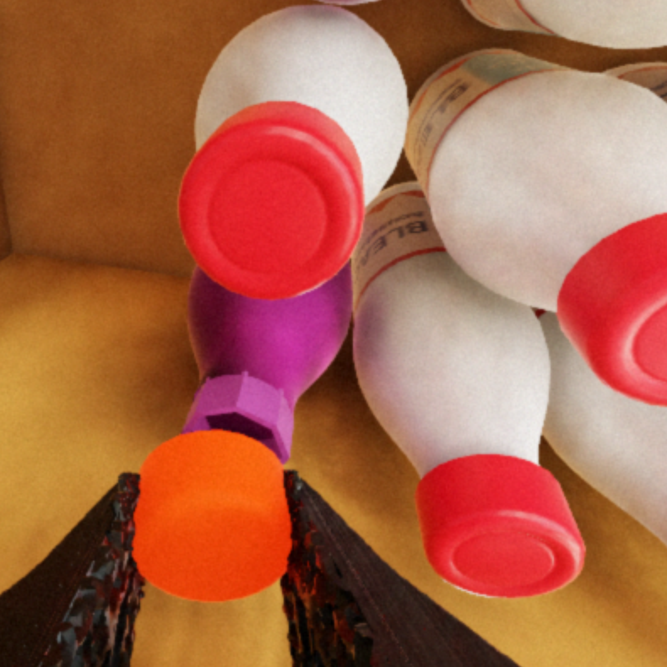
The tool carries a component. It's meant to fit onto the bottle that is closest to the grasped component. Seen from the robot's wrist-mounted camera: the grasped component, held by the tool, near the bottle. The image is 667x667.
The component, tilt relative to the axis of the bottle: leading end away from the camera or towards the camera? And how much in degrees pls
away, 7°
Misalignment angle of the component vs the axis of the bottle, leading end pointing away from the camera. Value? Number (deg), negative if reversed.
7
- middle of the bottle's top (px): (233, 447)
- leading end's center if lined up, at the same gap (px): (222, 494)
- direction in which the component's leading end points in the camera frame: [0.00, -0.49, 0.87]
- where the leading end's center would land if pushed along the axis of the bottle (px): (224, 441)
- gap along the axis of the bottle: 13 mm
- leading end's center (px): (212, 487)
